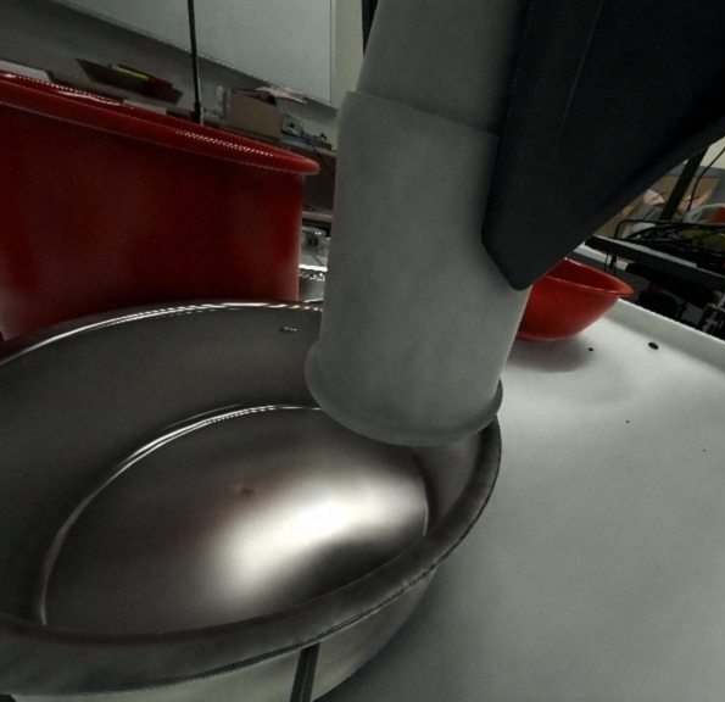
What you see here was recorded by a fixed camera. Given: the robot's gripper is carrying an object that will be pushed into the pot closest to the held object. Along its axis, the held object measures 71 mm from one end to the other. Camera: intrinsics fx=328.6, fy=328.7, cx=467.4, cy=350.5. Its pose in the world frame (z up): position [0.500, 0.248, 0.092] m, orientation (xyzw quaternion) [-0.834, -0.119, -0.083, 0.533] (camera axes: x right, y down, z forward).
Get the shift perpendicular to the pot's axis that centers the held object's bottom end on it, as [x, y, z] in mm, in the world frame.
[-24.0, -10.9, 0.0]
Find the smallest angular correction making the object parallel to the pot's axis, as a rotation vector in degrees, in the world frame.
[-6, -1, 0]
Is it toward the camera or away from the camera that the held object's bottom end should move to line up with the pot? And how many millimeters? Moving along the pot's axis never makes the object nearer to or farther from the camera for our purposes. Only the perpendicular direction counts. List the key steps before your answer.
Bottom at (410, 374), pot at (287, 384)
Gap along the axis ≈ 4.9 mm
Pushed straight in, it lands at (406, 390)
Its miss has a component of 5.2 px away from the camera
Scale that way ≈ 2.46 px/mm
Offset = 5.2 / 2.46 = 2.1 mm
=> 2.1 mm toward
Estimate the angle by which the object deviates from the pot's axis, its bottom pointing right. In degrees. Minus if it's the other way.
1
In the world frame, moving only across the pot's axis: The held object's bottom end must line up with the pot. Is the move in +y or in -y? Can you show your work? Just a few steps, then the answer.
Move right ≈ -26.3 mm, along [0.94, 0.34, 0.00]
Move away from the camera ≈ -2.1 mm, along [-0.34, 0.94, 0.00]
y: -26.3 × 0.34 + -2.1 × 0.94 = -10.9 mm
=> -y
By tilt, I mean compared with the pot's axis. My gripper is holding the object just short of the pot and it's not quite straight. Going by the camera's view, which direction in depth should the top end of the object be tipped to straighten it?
Away from the camera
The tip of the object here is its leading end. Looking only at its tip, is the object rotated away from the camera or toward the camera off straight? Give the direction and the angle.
Away from the camera, 6°
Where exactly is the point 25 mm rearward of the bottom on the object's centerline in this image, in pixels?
(432, 279)
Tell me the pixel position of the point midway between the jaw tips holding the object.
(433, 224)
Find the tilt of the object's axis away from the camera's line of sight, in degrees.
53
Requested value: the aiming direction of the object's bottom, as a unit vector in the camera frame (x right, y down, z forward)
[-0.27, 0.82, 0.50]
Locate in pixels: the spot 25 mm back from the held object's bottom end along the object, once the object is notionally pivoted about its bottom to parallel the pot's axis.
(432, 275)
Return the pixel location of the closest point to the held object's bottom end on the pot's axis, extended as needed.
(288, 365)
